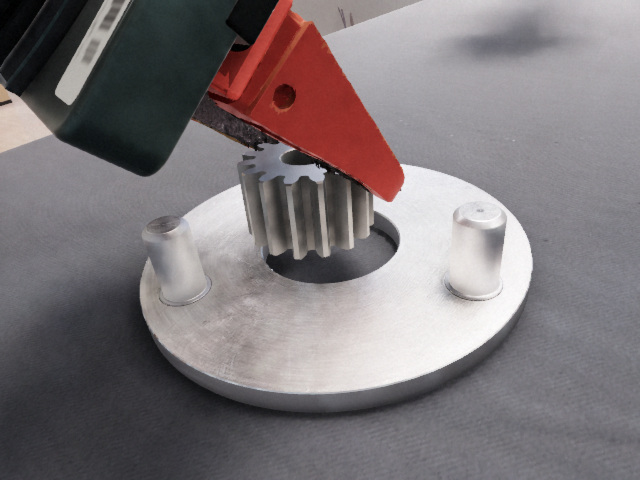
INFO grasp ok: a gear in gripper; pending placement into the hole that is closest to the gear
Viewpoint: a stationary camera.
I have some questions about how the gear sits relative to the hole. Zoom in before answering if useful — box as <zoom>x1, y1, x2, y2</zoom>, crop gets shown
<zoom>180, 80, 480, 380</zoom>
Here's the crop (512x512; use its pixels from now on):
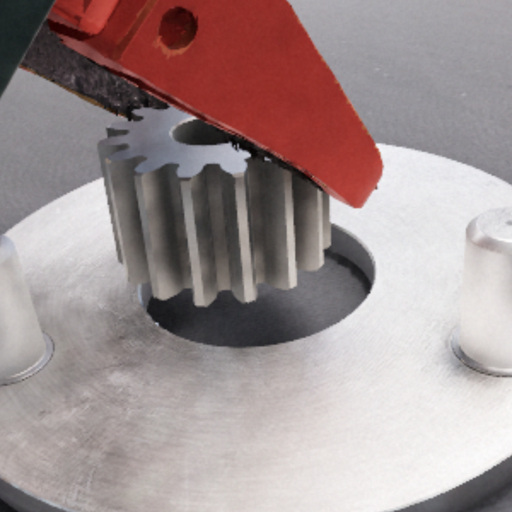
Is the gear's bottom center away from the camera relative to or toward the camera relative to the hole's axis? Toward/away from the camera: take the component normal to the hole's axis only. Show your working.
Bottom at (224, 247), hole at (255, 272)
Gap along the axis ≈ 11.4 mm
Pushed straight in, it lands at (230, 293)
Its miss has a component of 18.0 px toward the camera
Scale that way ≈ 2.62 px/mm
Offset = 18.0 / 2.62 = 6.9 mm
Answer: Toward
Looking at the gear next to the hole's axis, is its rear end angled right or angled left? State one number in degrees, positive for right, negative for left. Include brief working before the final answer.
Bottom at (224, 247)
20 mm back along its center line: (215, 155)
If it were straight, that would be at (212, 157)
The difference has a component of 3.2 px right
At about 5.33 px/mm, that's 3.2 / 5.33 = 0.6 mm
Its rear end leans asin(0.6 / 20) = 2° that way, so its bottom points left
Answer: 2
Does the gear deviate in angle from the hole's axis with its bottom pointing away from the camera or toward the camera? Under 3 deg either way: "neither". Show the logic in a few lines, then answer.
If it were straight, the gear would be seen about 59° from end-on
It's seen about 60° from end-on
Its rear end leans 60 - 59 = 1° away from the camera, so its bottom points toward the camera
Answer: neither
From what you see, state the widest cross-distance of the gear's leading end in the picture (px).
213 px
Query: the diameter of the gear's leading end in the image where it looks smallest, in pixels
105 px
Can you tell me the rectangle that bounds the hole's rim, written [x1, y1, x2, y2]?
[139, 214, 374, 346]
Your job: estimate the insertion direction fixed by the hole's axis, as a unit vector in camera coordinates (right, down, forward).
[0.11, 0.83, 0.55]
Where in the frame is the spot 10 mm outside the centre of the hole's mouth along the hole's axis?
(251, 232)
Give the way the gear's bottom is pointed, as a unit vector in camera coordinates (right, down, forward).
[0.08, 0.85, 0.52]
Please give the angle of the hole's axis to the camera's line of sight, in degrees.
57 deg
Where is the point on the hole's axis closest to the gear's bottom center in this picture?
(250, 227)
